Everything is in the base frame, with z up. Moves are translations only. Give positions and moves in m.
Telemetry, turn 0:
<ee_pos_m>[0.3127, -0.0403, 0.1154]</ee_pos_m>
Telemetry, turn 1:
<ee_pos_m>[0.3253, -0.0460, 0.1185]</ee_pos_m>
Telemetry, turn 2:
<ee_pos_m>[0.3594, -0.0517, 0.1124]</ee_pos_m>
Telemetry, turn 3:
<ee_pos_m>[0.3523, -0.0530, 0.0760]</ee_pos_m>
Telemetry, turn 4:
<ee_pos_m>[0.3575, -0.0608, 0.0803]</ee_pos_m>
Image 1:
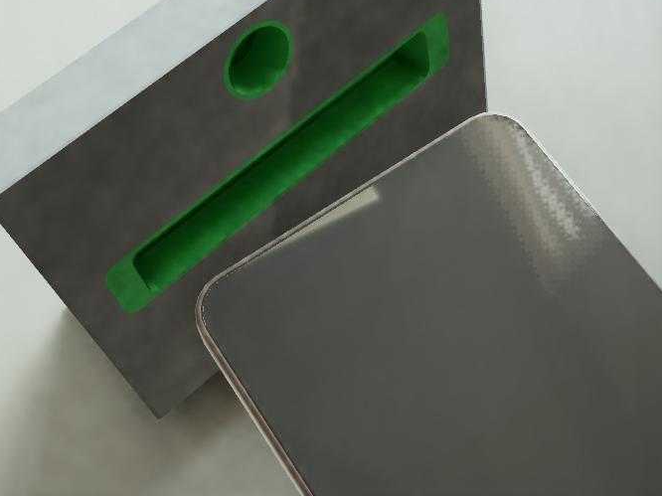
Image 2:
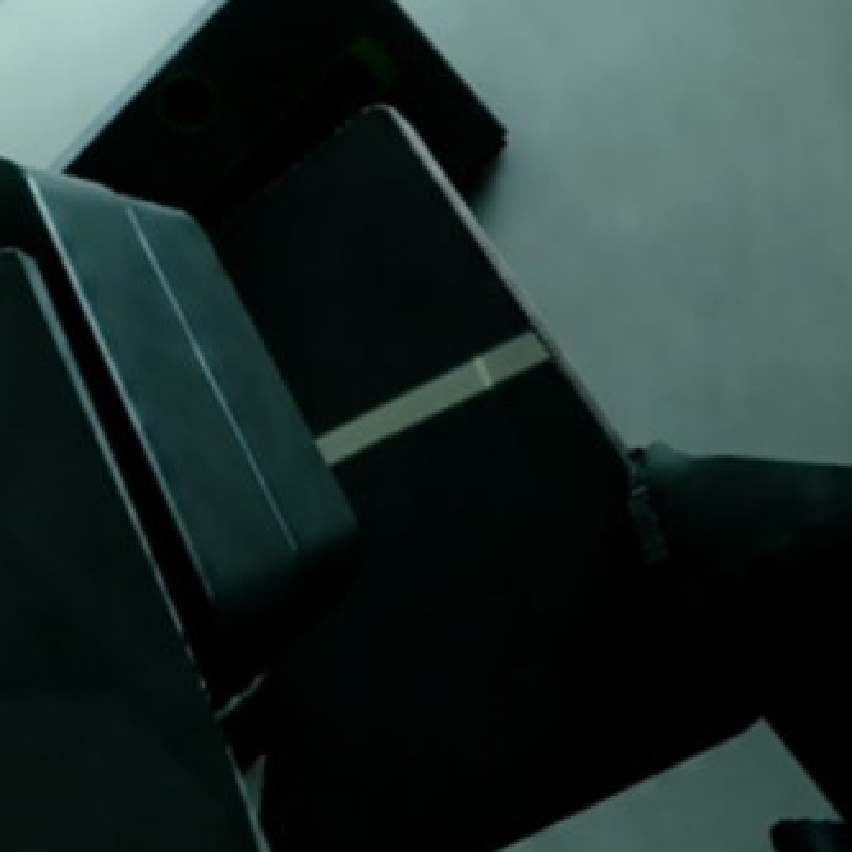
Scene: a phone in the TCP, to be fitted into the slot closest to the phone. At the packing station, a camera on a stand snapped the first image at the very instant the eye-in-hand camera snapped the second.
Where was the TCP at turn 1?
[0.3253, -0.0460, 0.1185]
